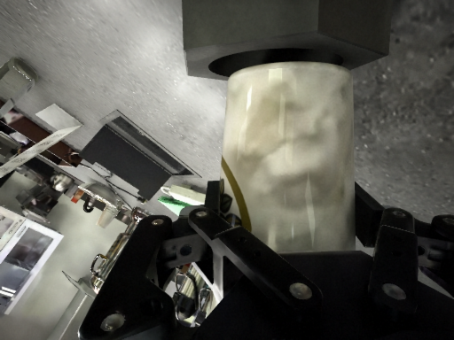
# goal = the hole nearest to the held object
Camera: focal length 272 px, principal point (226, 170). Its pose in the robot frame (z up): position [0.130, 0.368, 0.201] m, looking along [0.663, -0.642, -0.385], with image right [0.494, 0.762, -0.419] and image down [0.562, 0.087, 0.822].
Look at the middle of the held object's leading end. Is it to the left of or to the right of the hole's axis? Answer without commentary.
right
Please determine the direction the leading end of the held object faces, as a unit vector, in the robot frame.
[-0.64, 0.00, -0.77]
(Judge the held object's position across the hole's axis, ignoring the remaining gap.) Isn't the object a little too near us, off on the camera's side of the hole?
Yes
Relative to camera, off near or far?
Near
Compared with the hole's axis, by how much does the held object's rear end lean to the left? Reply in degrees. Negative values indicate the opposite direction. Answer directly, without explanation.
+1
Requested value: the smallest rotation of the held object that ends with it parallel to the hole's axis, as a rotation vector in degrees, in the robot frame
[0, 1, 0]
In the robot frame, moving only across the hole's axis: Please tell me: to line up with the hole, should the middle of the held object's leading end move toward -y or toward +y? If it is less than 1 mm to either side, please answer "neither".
-y
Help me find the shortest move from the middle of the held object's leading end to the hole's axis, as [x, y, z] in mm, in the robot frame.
[3.7, -12.0, -3.2]
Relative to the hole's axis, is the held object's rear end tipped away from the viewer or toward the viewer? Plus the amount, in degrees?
1° toward
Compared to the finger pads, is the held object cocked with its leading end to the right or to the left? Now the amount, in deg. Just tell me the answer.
0°
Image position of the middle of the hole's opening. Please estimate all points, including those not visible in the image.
(273, 67)
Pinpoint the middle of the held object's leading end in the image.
(287, 75)
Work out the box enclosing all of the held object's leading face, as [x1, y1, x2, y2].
[229, 59, 351, 86]
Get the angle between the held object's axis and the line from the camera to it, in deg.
78
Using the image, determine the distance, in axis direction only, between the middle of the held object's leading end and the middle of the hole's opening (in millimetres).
7
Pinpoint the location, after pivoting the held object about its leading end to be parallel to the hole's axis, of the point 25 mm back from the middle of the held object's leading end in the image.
(286, 121)
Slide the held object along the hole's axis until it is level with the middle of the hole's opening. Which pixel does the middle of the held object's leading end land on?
(287, 62)
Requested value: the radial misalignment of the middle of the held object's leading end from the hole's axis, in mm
13
